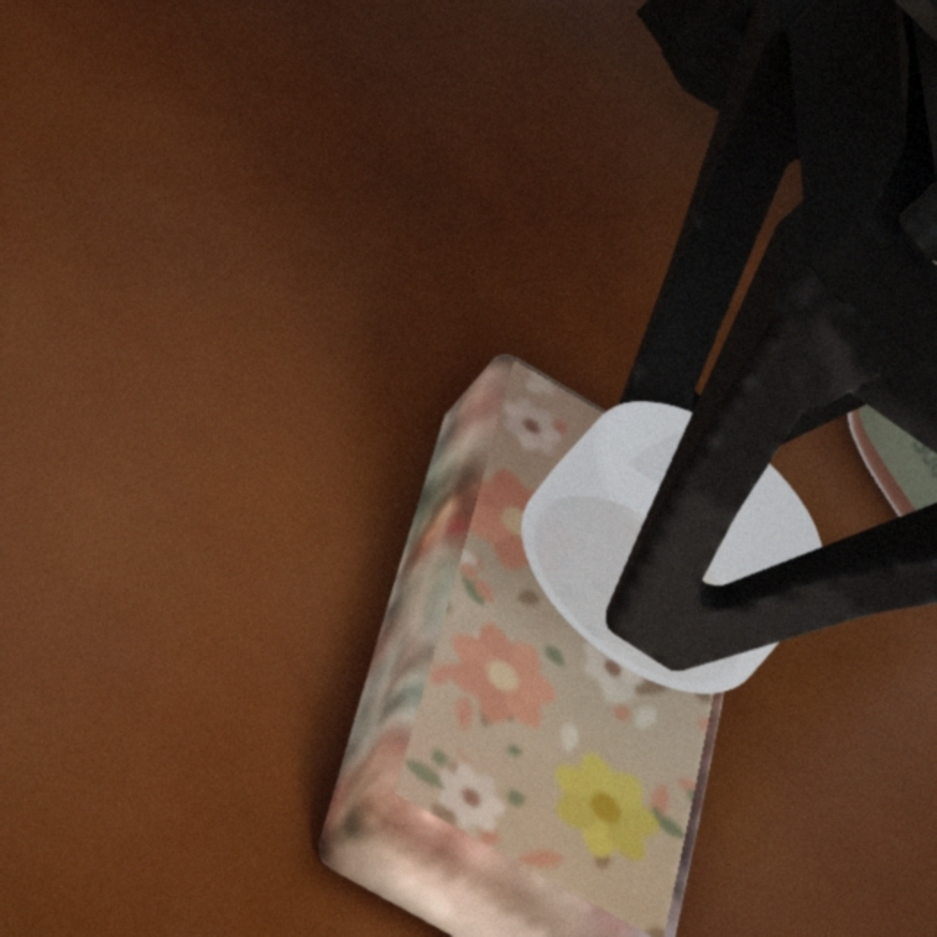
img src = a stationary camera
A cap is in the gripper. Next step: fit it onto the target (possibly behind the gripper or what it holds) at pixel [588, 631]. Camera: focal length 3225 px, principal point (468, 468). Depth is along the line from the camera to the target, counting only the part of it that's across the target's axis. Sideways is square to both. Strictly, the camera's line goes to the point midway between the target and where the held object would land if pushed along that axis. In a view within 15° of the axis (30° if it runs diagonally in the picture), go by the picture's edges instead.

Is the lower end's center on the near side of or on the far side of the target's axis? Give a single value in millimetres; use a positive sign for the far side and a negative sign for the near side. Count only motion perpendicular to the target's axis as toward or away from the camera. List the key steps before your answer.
Lower end at (639, 587), target at (588, 631)
Gap along the axis ≈ 19.3 mm
Pushed straight on, it lands at (573, 654)
Its miss has a component of 26.3 px to the near side
Scale that way ≈ 4.06 px/mm
Offset = 26.3 / 4.06 = 6.5 mm
Answer: -6.5

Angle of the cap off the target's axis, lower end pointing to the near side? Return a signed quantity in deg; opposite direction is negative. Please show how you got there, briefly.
If it were straight, the cap would be seen about 51° from end-on
It's seen about 59° from end-on
Its tail end leans 59 - 51 = 8° to the far side, so its lower end points to the near side
Answer: 8
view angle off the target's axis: 50°
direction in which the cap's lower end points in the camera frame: [-0.51, 0.68, 0.53]
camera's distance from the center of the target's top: 52.0 cm
